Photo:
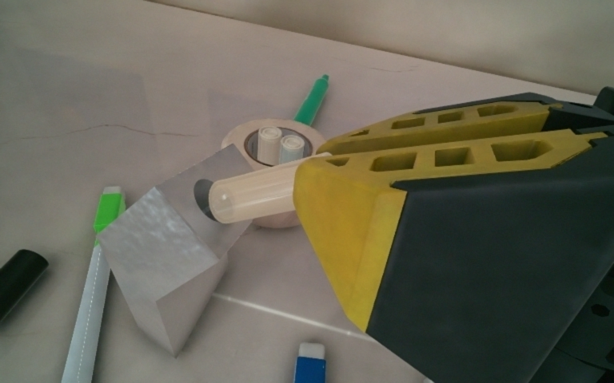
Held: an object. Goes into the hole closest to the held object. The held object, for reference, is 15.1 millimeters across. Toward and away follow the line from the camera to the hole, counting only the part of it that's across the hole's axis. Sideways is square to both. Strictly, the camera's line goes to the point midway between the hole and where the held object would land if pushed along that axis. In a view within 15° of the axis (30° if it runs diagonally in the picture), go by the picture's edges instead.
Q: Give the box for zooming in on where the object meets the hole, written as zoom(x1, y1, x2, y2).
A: zoom(140, 110, 310, 280)
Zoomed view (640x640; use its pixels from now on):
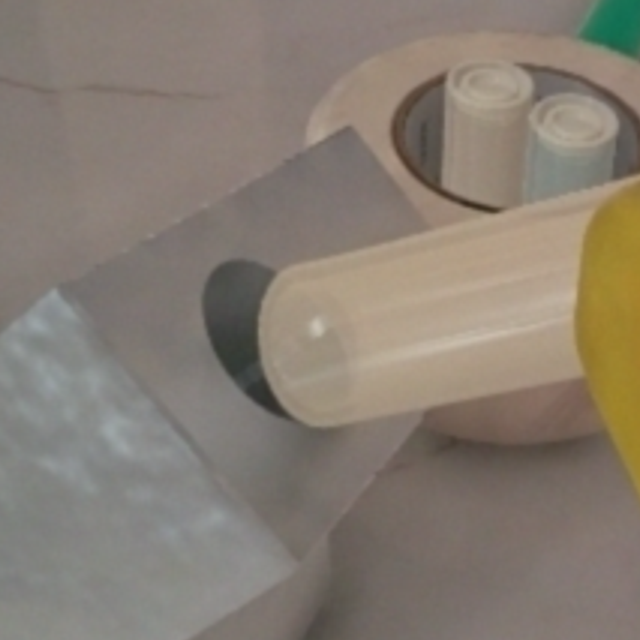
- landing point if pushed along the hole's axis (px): (294, 361)
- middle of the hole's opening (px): (278, 340)
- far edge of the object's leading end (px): (359, 317)
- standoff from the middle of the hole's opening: 2.8 mm
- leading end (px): (315, 346)
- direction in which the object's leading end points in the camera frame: [-0.88, 0.20, 0.43]
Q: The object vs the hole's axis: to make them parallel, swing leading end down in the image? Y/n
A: yes
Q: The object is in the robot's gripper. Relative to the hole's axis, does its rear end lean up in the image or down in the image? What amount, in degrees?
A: down, 18°
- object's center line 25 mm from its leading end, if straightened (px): (519, 200)
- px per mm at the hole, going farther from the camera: 6.6
